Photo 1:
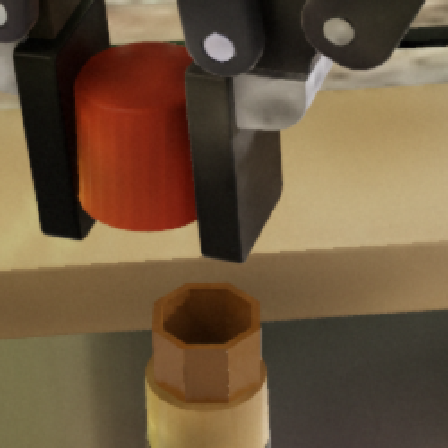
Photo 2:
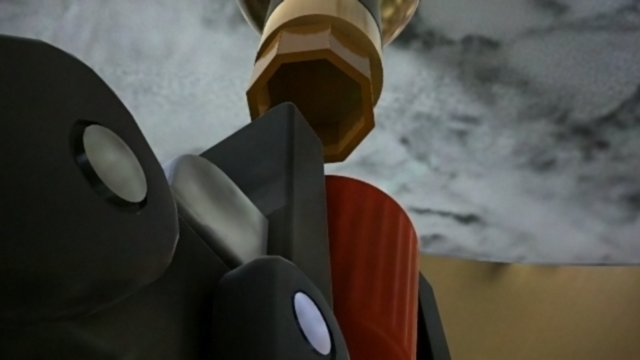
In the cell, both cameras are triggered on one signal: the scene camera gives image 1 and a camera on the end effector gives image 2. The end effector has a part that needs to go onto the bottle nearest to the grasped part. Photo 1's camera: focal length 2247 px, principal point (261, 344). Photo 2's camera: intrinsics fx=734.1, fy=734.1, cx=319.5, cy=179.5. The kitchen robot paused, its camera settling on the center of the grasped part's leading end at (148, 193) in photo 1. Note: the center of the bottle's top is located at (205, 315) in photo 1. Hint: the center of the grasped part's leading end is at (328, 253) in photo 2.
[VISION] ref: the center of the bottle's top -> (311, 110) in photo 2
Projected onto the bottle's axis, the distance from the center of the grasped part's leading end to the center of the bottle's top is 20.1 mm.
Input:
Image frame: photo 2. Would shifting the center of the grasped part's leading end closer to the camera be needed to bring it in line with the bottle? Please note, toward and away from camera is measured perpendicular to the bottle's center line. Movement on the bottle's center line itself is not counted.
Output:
Yes

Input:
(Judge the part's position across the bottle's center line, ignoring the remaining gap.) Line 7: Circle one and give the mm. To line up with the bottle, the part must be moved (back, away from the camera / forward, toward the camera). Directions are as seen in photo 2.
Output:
Forward, toward the camera, 10.4 mm

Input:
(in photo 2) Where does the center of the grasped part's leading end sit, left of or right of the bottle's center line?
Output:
Right

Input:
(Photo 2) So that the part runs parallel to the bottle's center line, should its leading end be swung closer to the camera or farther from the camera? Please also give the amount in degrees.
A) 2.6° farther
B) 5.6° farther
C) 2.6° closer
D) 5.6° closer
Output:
A
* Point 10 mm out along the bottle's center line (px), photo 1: (204, 267)
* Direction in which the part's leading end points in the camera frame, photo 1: [0.02, 0.80, 0.60]
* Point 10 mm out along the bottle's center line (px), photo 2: (307, 141)
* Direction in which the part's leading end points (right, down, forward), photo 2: [0.06, -0.52, 0.85]
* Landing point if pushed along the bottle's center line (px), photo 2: (331, 176)
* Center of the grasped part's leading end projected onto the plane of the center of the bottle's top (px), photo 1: (153, 291)

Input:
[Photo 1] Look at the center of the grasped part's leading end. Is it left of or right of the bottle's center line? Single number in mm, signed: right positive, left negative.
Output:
-8.4

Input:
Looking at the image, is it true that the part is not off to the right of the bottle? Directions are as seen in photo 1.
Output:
Yes
